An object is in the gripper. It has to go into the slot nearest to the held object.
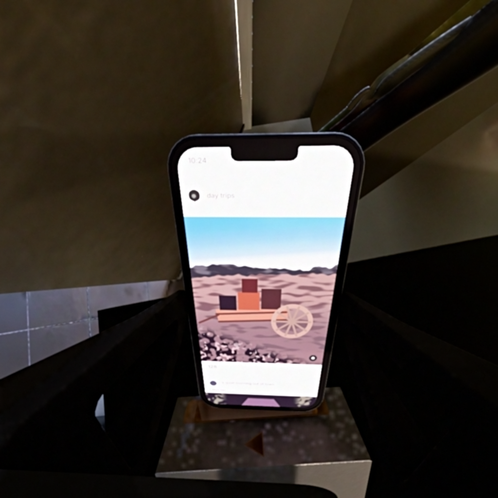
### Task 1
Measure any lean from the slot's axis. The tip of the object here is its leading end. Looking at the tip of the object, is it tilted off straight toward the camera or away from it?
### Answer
Away

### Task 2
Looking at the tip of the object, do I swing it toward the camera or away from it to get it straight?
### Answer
Toward

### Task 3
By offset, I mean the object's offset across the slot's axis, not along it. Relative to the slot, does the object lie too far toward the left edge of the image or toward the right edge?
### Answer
It lies too far toward the right edge.

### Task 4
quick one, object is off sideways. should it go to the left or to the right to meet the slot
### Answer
to the left

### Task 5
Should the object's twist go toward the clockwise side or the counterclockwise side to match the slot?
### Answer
counterclockwise

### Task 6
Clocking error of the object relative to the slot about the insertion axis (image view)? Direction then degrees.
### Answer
CW 4 deg

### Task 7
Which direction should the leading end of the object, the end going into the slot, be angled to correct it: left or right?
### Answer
right

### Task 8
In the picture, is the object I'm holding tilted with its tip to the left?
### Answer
Yes

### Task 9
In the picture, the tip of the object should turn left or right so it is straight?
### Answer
right
